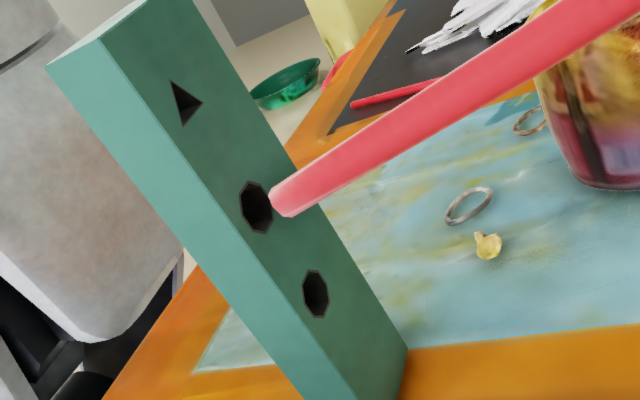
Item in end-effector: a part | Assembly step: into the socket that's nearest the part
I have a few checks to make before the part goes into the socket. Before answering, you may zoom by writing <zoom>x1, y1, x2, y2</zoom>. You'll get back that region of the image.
<zoom>230, 130, 390, 290</zoom>
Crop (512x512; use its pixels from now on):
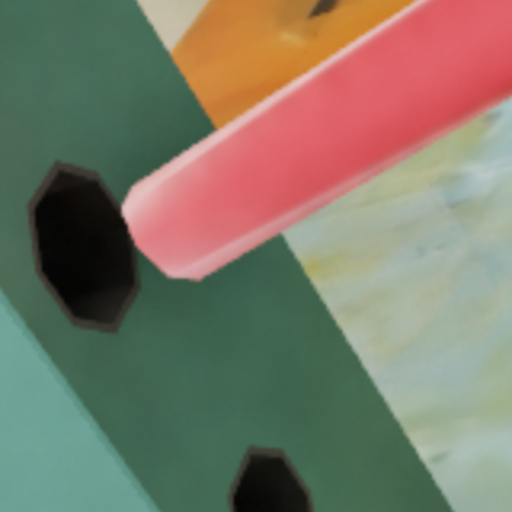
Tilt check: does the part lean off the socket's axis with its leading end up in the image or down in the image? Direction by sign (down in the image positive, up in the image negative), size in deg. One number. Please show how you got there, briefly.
Leading end at (161,235)
30 mm back along its center line: (417,65)
If it were straight, that would be at (476,150)
The difference has a component of 96.8 px up in the image
At about 13.11 px/mm, that's 96.8 / 13.11 = 7.4 mm
Its tail end leans asin(7.4 / 30) = 14° that way, so its leading end points down in the image
=> 14
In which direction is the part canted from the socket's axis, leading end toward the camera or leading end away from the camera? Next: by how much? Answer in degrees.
away, 7°
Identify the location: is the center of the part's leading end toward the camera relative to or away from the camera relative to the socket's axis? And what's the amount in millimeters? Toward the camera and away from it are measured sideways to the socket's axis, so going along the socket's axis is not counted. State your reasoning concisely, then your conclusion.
Leading end at (161,235), socket at (85,247)
Gap along the axis ≈ 8.9 mm
Pushed straight in, it lands at (79,258)
Its miss has a component of 9.1 px toward the camera
Scale that way ≈ 6.74 px/mm
Offset = 9.1 / 6.74 = 1.4 mm
=> toward, 1.4 mm
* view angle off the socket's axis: 54°
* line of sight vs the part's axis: 51°
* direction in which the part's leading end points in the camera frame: [-0.68, 0.43, 0.59]
